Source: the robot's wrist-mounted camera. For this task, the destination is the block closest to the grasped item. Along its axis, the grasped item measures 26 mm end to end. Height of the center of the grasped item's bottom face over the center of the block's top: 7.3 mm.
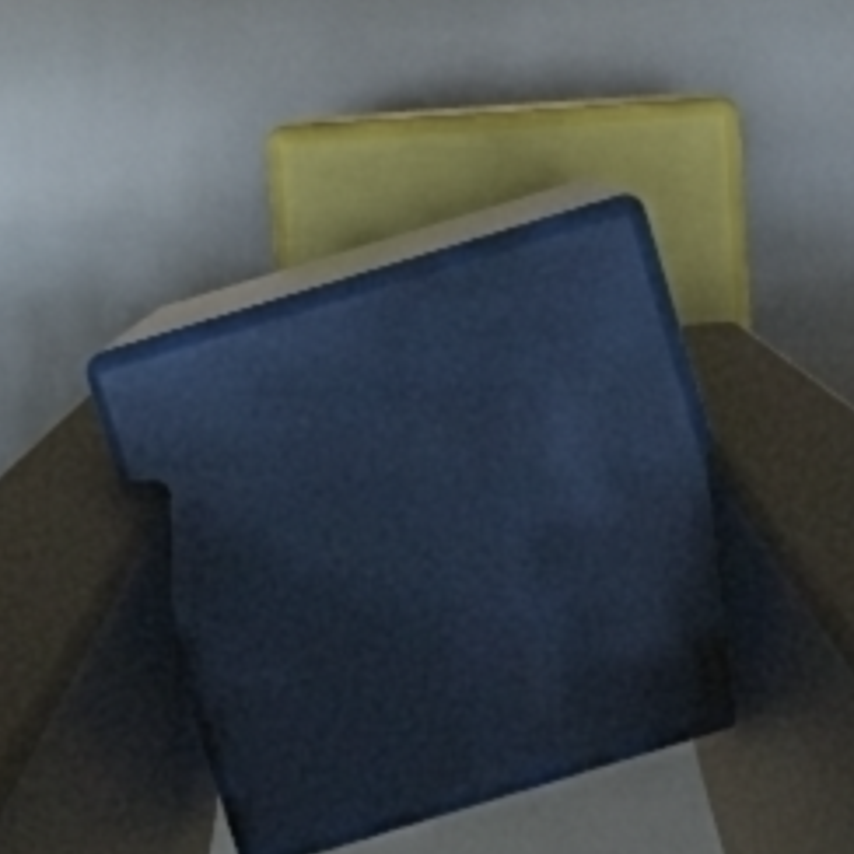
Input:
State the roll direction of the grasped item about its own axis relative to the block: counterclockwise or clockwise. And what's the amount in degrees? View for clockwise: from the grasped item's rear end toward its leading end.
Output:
13° counterclockwise

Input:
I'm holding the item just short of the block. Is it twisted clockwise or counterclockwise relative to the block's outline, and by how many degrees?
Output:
Counterclockwise, 13 degrees.

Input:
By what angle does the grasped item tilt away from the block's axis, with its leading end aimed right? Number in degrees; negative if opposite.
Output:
0

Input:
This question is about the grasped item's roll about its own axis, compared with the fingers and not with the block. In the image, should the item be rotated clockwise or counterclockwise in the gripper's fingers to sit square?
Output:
clockwise

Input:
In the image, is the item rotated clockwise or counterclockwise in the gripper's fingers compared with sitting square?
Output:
counterclockwise

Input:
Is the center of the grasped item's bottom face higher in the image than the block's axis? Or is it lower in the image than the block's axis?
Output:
lower

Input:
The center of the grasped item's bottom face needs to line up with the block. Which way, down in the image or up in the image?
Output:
up

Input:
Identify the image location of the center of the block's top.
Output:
(517, 347)

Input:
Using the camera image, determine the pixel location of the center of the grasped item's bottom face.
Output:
(437, 453)

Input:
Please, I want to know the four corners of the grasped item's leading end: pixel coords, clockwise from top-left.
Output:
(147, 310), (597, 174), (723, 594), (279, 729)

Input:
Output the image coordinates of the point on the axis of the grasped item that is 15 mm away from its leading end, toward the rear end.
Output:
(439, 497)

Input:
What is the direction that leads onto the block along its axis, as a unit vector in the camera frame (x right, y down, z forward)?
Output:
[-0.02, -0.08, 1.00]

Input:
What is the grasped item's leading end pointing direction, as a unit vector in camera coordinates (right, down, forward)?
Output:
[-0.02, -0.07, 1.00]

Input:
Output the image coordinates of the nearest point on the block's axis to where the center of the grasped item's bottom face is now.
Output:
(522, 362)

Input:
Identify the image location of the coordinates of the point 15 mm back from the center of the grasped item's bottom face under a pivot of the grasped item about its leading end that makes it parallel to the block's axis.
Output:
(437, 502)
